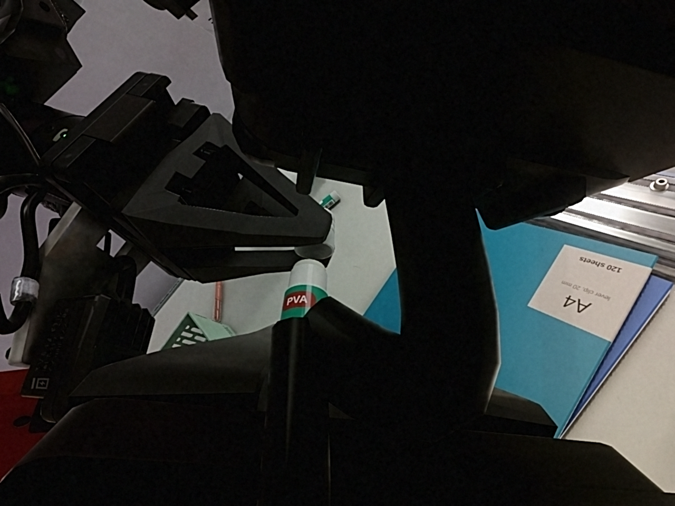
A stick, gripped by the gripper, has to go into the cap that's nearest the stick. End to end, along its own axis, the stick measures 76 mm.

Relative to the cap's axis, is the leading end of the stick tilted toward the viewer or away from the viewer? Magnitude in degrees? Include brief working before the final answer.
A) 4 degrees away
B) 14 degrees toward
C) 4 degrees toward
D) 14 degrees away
If it were straight, the stick would be seen about 65° from end-on
It's seen about 51° from end-on
Its tail end leans 65 - 51 = 14° toward the viewer, so its leading end points away from the viewer
So: D
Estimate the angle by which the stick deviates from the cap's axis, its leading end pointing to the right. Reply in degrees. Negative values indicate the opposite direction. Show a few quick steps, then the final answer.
Leading end at (309, 269)
20 mm back along its center line: (305, 305)
If it were straight, that would be at (307, 310)
The difference has a component of 1.6 px to the left
At about 2.3 px/mm, that's 1.6 / 2.3 = 0.7 mm
Its tail end leans asin(0.7 / 20) = 2° that way, so its leading end points to the right
So: 2
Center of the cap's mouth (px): (314, 250)
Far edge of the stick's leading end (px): (309, 279)
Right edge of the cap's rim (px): (332, 251)
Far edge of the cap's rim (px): (313, 258)
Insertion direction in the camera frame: [0.01, -0.88, 0.47]
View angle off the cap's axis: 62 degrees
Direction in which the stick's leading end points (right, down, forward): [0.02, -0.74, 0.68]
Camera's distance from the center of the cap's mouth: 14.7 cm
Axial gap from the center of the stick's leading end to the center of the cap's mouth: 9.9 mm
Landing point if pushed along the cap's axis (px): (310, 250)
